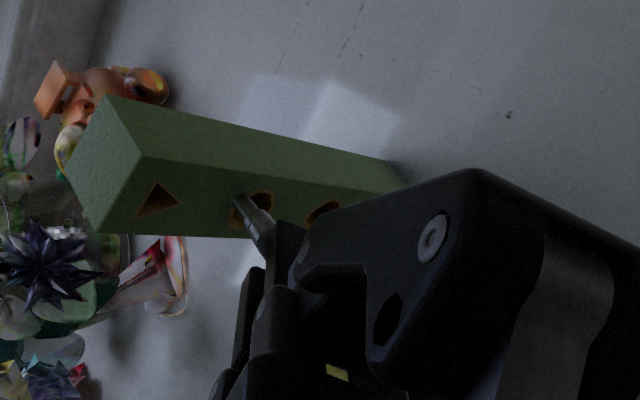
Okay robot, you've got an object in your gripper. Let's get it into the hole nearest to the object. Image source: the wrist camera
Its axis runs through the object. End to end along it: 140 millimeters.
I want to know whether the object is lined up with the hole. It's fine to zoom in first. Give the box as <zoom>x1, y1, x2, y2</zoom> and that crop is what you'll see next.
<zoom>180, 160, 310, 290</zoom>
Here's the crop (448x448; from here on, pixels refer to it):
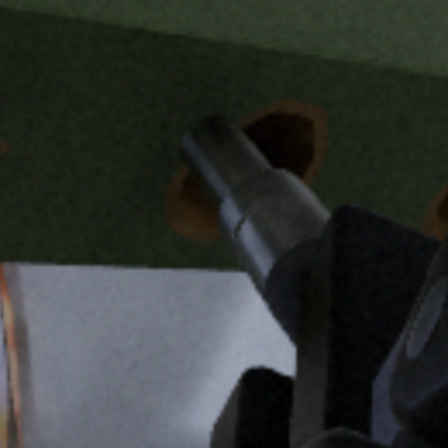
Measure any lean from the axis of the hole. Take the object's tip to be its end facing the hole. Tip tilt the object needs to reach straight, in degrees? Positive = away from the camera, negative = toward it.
-12°
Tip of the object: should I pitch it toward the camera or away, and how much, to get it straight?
Toward, 12°
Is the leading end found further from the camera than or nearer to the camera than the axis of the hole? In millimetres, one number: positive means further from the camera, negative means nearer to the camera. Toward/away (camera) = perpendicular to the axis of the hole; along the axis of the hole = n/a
-13.0
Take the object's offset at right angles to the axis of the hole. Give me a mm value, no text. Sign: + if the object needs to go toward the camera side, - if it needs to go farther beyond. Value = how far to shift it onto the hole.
-13.0
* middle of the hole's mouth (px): (250, 171)
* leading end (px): (208, 140)
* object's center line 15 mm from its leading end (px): (279, 231)
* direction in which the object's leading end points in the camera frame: [-0.51, -0.54, 0.67]
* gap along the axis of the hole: 2.9 mm
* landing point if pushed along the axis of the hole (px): (193, 119)
